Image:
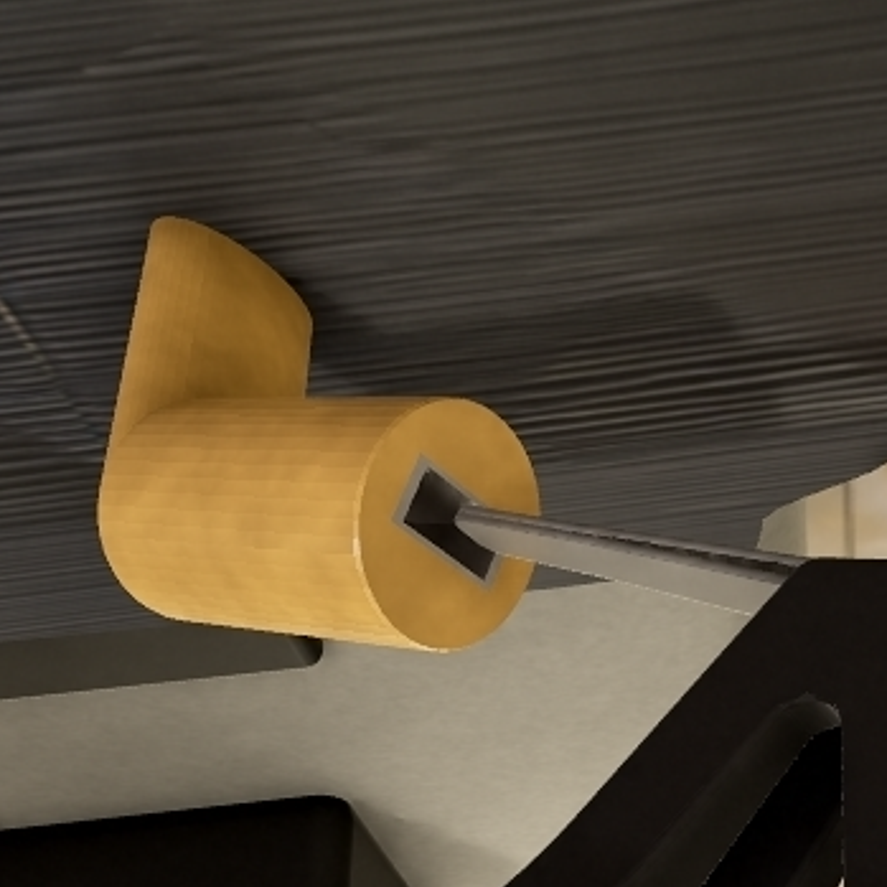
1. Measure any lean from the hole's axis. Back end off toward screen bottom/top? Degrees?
Toward screen bottom, 6°
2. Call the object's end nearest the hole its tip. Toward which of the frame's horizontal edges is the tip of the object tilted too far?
Toward the top edge
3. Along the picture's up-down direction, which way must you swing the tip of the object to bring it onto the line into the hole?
Downward
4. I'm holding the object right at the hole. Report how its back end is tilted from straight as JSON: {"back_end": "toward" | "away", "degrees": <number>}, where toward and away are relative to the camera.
{"back_end": "toward", "degrees": 3}
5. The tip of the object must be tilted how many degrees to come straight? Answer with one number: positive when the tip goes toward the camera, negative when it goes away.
+3°
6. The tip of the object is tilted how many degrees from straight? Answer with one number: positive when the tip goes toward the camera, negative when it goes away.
-3°
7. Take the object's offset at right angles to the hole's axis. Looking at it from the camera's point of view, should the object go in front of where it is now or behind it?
front
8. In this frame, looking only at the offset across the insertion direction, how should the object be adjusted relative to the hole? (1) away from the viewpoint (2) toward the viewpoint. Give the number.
2
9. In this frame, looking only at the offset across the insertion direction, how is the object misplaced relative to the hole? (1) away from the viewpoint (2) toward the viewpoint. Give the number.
1
